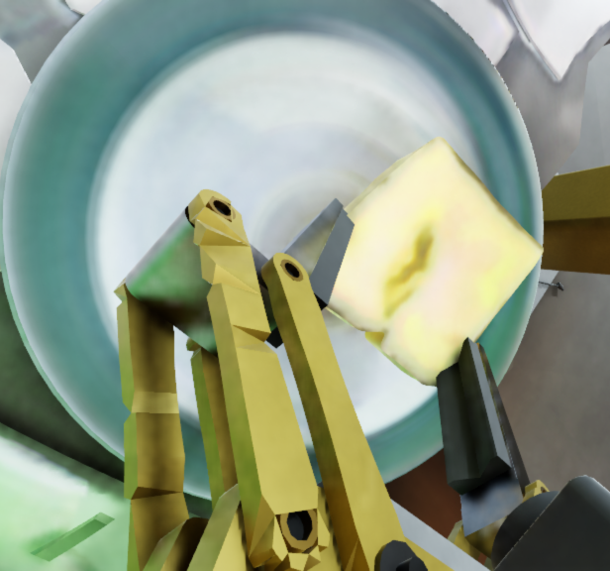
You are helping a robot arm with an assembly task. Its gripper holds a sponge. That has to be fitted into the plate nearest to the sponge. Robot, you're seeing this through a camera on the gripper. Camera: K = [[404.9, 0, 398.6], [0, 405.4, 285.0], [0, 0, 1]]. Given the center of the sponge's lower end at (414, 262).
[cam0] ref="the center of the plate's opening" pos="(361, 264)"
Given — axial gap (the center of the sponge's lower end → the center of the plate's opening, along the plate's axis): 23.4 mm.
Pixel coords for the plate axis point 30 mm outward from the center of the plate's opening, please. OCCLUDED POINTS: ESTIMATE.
(383, 267)
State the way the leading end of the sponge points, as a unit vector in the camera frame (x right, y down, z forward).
[-0.38, -0.10, 0.92]
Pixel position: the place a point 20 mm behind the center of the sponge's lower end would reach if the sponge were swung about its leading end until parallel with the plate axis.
(435, 264)
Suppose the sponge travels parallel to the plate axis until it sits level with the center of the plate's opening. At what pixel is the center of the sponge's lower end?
(393, 260)
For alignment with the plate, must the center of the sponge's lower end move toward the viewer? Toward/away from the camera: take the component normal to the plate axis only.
yes
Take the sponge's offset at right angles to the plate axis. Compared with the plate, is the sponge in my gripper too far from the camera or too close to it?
It's too far from the camera.
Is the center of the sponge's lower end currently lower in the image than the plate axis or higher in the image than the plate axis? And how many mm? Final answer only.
higher, 4.2 mm
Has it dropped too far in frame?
No
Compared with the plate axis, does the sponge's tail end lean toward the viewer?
yes
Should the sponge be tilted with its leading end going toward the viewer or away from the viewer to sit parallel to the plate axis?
toward
